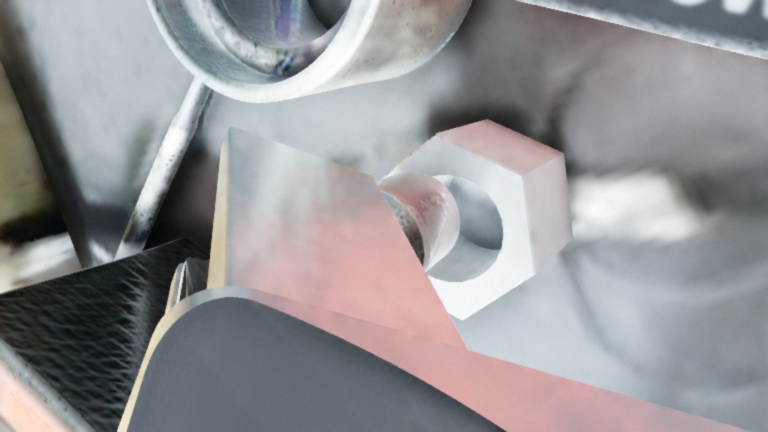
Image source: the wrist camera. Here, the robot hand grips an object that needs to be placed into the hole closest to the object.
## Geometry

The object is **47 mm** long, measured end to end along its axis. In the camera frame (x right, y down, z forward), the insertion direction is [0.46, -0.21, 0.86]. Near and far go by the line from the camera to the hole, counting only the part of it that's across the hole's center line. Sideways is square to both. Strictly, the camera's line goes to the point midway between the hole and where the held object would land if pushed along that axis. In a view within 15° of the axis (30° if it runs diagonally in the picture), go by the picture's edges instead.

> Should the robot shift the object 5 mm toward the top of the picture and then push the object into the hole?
No. That move goes the wrong way. Swing the object's rear end 4.1 degrees to the far side, pivoting on its leading end. Shift the object 5 mm toward the bottom of the picture. Then slide it straight in.
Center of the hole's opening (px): (448, 229)
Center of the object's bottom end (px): (412, 218)
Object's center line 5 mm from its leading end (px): (403, 224)
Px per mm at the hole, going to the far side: 4.2
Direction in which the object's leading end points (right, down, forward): [0.40, -0.20, 0.90]
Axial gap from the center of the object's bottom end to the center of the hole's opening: 12 mm
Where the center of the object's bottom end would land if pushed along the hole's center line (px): (436, 207)
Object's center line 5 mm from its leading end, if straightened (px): (401, 224)
